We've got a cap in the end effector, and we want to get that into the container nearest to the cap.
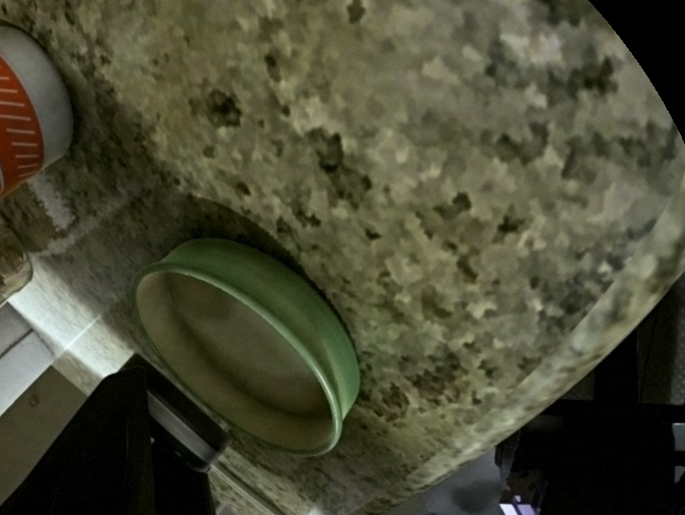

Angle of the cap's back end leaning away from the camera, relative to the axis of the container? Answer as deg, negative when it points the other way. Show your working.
Leading end at (184, 395)
10 mm back along its center line: (162, 419)
If it were straight, that would be at (163, 419)
The difference has a component of 1.9 px away from the camera
At about 0.69 px/mm, that's 1.9 / 0.69 = 2.8 mm
Its back end leans asin(2.8 / 10) = 16° that way, so its leading end points towards the camera
Answer: 16
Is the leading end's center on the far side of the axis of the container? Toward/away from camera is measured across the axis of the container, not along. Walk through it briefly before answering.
Leading end at (184, 395), container at (223, 372)
Gap along the axis ≈ 8.9 mm
Pushed straight in, it lands at (202, 375)
Its miss has a component of 15.7 px away from the camera
Scale that way ≈ 1.24 px/mm
Offset = 15.7 / 1.24 = 12.7 mm
Answer: yes
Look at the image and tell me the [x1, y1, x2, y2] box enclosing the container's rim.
[134, 273, 330, 452]
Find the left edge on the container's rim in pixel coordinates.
(133, 294)
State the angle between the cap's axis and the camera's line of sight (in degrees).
89°
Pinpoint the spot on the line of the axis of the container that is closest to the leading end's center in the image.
(204, 395)
